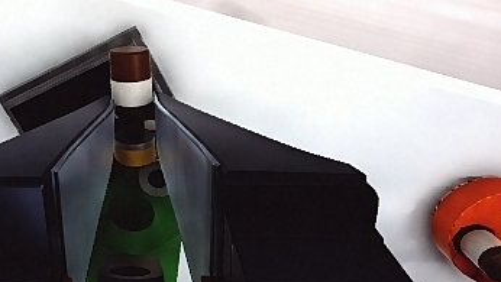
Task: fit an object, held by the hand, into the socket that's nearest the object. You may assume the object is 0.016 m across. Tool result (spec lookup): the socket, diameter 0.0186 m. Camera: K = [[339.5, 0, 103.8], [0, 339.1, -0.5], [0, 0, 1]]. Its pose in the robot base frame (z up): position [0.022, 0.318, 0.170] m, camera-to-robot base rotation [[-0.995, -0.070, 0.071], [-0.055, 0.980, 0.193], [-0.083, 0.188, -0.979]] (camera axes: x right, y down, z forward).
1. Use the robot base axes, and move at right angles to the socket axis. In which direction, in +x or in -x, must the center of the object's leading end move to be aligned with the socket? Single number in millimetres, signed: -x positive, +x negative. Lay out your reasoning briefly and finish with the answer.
Move right ≈ 0.1 mm, along [-1.00, 0.00, 0.06]
Move away from the camera ≈ -4.1 mm, along [-0.06, 0.00, -1.00]
x: 0.1 × -1.0 + -4.1 × -0.06 = 0.1 mm
Final answer: -0.1
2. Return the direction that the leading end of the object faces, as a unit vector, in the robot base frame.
[-0.12, 0.98, 0.16]
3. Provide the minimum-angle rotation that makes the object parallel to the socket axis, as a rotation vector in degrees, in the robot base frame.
[-9, 0, -7]
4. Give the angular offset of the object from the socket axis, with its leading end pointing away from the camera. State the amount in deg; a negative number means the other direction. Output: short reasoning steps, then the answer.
Leading end at (135, 156)
30 mm back along its center line: (131, 80)
If it were straight, that would be at (141, 85)
The difference has a component of 5.1 px away from the camera
At about 1.11 px/mm, that's 5.1 / 1.11 = 4.6 mm
Its rear end leans asin(4.6 / 30) = 9° that way, so its leading end points towards the camera
Final answer: -9
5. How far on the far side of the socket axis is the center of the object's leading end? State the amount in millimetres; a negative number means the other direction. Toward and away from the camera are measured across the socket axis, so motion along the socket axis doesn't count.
4.1
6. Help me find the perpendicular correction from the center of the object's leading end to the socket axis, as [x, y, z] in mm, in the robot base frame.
[0.2, 0.0, 4.1]
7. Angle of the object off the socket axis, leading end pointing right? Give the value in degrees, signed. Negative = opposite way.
8
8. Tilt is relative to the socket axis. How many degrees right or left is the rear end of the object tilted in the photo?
8° left.
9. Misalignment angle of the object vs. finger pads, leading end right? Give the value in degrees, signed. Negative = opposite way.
1
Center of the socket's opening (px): (130, 210)
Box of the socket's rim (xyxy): [107, 193, 154, 231]
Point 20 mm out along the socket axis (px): (134, 166)
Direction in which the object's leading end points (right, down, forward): [0.06, 1.00, 0.02]
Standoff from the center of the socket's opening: 21.2 mm
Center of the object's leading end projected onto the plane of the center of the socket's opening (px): (131, 202)
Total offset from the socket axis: 4.1 mm
